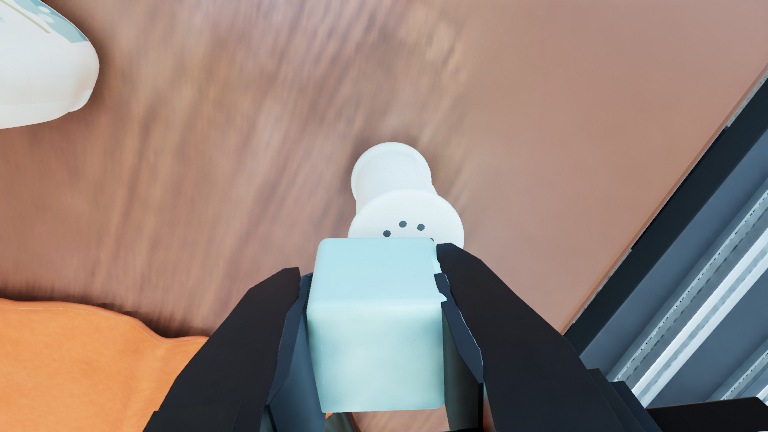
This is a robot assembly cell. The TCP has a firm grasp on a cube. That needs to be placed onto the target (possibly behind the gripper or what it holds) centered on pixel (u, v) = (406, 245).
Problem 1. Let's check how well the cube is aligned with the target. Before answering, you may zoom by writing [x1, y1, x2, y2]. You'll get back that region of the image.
[220, 140, 510, 430]
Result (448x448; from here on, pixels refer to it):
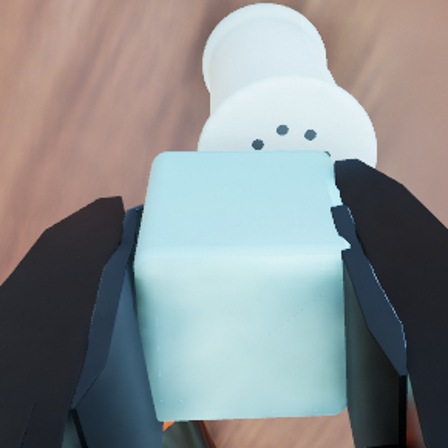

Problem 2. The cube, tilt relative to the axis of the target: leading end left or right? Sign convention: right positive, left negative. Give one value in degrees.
1

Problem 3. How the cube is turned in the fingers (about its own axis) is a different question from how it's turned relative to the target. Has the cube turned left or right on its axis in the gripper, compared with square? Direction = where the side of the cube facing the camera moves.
Right

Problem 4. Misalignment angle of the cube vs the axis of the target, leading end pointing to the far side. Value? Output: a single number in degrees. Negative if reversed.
-1

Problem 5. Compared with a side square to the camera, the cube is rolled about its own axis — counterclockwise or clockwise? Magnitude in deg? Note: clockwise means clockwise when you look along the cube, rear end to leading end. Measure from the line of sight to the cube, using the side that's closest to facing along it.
Clockwise, 4°

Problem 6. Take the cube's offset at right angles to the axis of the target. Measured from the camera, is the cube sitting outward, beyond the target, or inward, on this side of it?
Outward

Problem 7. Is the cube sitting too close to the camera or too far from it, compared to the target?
Too far
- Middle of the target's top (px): (288, 162)
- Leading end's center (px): (241, 219)
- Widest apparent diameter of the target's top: 183 px
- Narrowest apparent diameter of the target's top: 160 px
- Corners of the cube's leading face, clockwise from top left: (152, 146), (330, 145), (318, 284), (160, 287)
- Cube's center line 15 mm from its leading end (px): (246, 288)
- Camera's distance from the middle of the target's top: 10.0 cm
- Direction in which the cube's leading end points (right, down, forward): [-0.06, -0.43, 0.90]
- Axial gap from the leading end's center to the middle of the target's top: 10.5 mm
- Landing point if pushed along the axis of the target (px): (238, 183)
